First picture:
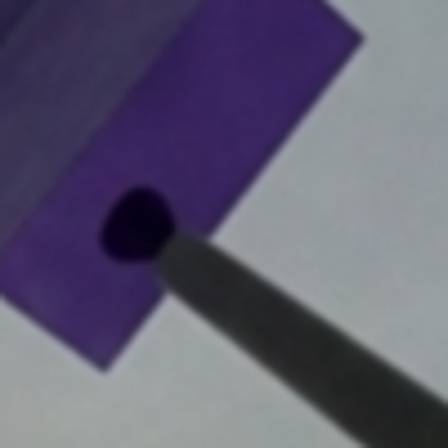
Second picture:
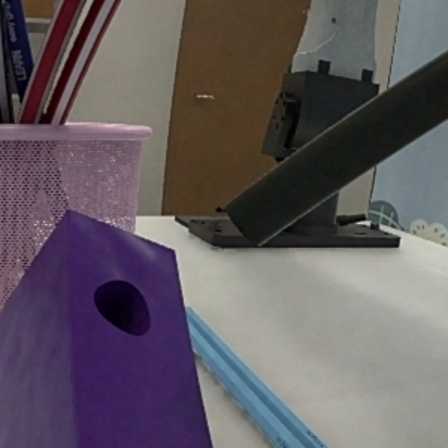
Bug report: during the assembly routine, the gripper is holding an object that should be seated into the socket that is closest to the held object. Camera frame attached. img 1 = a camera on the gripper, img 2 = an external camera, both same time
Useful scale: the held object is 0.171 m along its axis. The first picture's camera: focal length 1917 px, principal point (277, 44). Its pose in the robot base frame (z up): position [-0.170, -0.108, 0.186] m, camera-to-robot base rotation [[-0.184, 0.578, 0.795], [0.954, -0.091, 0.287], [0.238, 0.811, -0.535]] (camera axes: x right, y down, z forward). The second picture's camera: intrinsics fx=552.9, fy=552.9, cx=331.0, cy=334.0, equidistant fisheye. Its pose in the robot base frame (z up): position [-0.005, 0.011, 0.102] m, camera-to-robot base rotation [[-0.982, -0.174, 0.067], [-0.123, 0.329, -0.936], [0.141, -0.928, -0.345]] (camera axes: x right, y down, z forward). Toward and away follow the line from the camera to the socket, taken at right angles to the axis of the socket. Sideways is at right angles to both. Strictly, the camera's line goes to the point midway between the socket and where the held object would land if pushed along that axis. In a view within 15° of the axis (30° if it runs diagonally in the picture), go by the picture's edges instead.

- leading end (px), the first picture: (186, 263)
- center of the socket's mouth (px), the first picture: (138, 227)
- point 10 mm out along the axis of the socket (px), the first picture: (171, 252)
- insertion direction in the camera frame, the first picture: [-0.45, -0.21, 0.87]
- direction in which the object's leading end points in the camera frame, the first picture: [-0.36, -0.12, 0.93]
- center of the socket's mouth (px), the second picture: (124, 306)
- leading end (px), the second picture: (244, 222)
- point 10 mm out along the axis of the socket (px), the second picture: (161, 266)
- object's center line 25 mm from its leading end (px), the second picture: (403, 111)
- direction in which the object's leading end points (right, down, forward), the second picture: [-0.81, 0.48, 0.34]
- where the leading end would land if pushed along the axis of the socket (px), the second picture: (150, 313)
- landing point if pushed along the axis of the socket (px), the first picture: (110, 206)
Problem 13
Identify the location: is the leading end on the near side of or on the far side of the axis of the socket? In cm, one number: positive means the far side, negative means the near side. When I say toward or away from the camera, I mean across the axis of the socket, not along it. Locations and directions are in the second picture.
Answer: 0.31
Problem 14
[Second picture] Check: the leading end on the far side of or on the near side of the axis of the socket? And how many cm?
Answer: far side, 0.31 cm
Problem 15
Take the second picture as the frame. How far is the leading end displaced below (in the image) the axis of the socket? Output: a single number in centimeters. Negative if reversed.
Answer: 0.37
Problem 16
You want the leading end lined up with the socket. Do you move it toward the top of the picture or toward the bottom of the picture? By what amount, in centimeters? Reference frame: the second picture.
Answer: up, 0.37 cm
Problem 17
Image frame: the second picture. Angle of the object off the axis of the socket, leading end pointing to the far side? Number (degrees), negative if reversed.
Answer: -5.0
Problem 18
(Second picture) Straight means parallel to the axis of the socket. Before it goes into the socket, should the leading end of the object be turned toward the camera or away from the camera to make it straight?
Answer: away
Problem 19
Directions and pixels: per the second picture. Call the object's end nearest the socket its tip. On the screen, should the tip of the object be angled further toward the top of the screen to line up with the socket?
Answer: No
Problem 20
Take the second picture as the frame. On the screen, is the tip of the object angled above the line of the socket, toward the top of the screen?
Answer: Yes
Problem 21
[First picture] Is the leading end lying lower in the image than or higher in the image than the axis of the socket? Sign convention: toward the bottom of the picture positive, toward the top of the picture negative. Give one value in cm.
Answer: -0.32
